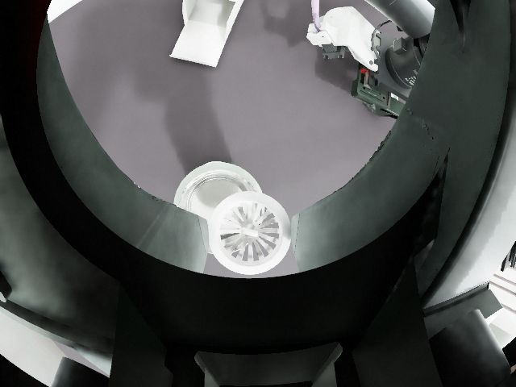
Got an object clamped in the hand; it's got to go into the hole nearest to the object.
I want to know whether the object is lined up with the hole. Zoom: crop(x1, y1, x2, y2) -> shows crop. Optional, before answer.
crop(100, 100, 340, 340)
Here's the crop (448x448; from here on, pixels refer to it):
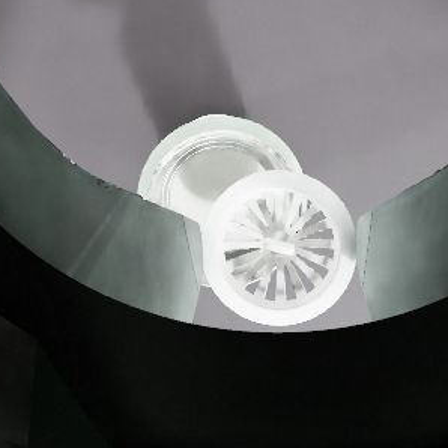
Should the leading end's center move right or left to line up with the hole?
left
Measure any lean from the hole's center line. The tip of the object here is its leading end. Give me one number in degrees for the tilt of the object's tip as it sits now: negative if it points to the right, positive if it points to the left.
-5.7°
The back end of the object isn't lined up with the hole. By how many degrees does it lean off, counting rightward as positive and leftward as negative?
-5.7°
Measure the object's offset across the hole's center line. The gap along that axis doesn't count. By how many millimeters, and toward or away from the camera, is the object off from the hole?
13 mm away from the camera.
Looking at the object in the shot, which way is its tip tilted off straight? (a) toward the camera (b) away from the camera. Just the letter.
b
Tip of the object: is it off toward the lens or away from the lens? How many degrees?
Away from the lens, 15.2°
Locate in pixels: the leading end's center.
[279, 243]
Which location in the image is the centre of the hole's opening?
[224, 214]
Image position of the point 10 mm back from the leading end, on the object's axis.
[278, 246]
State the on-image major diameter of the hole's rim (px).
151
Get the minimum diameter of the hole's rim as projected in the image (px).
147
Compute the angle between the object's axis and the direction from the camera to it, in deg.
5.1
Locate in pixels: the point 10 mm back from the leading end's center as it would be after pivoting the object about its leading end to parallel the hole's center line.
[285, 254]
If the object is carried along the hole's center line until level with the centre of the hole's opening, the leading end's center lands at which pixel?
[276, 237]
